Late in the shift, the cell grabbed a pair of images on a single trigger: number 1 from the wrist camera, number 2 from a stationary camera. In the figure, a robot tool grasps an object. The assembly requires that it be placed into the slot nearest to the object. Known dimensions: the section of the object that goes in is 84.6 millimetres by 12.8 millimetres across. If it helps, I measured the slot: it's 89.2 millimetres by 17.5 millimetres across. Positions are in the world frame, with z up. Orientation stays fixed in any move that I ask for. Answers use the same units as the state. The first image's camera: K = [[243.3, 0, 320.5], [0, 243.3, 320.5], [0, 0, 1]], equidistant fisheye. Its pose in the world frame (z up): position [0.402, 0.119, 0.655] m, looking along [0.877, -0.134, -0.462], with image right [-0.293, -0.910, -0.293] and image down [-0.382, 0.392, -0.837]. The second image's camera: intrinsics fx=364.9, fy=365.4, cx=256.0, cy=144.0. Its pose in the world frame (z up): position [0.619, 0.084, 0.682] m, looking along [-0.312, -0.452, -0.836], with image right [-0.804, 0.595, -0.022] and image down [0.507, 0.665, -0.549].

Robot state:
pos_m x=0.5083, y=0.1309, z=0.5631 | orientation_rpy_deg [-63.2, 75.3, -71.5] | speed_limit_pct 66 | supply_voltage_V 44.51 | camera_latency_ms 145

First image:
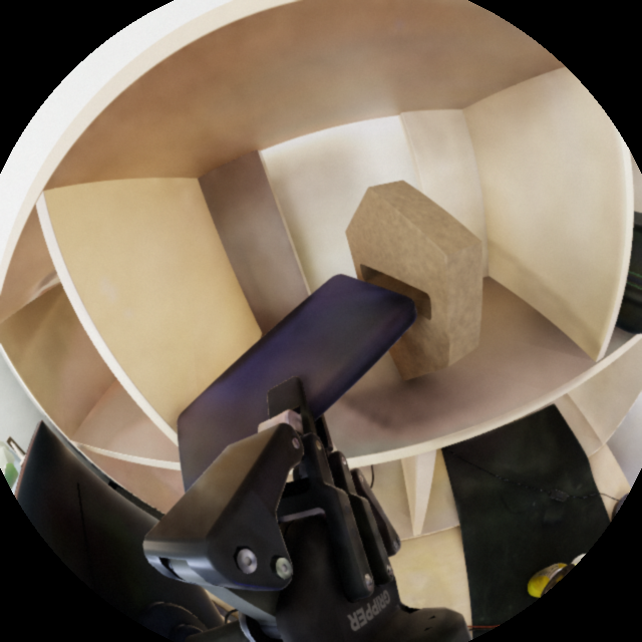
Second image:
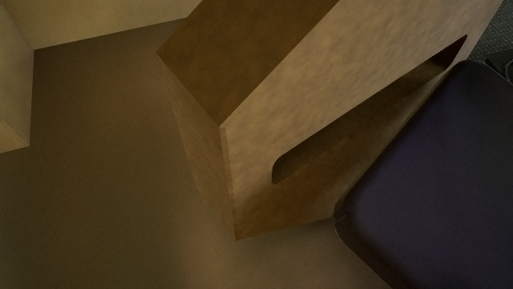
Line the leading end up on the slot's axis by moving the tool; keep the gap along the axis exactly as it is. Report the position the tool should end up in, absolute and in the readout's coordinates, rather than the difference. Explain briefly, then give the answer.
Now at x=0.5083, y=0.1309, z=0.5631
Move by x=-0.0014, y=0.0000, z=-0.0022
x: 0.5083 - 0.0014 = 0.5069
y: 0.1309 + 0.0000 = 0.1309
z: 0.5631 - 0.0022 = 0.5609
So: x=0.5069, y=0.1309, z=0.5609
